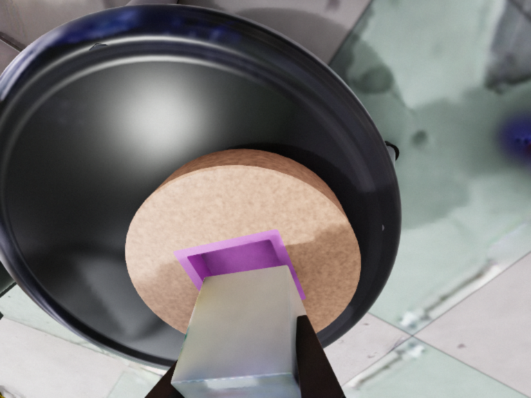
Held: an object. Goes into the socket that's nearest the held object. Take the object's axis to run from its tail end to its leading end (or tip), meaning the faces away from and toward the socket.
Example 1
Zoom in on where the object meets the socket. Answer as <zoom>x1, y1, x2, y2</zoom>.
<zoom>150, 158, 390, 398</zoom>
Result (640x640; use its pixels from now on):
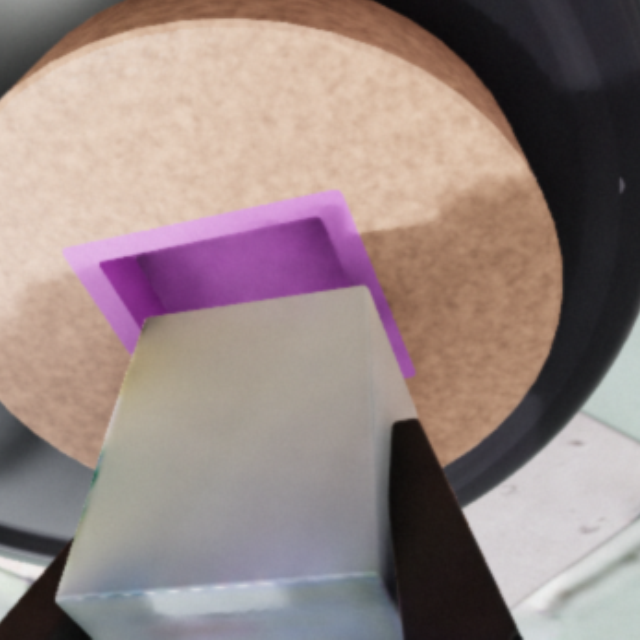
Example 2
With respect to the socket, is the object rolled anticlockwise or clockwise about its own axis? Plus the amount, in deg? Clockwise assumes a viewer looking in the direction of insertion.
1.9° clockwise
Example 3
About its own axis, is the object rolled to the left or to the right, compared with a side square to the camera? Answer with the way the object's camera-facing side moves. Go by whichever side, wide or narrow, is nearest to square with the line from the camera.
Left
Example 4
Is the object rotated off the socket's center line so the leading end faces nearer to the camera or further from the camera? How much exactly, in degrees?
3.5° nearer
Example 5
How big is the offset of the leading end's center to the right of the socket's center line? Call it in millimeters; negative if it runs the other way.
8.3
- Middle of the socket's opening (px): (245, 315)
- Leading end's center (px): (286, 367)
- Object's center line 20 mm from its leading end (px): (275, 479)
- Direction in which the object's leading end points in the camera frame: [0.05, -0.50, 0.87]
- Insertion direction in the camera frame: [0.04, -0.45, 0.89]
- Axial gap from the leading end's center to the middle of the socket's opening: 11.6 mm
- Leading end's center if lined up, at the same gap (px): (238, 363)
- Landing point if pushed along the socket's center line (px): (290, 318)
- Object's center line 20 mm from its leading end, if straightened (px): (277, 473)
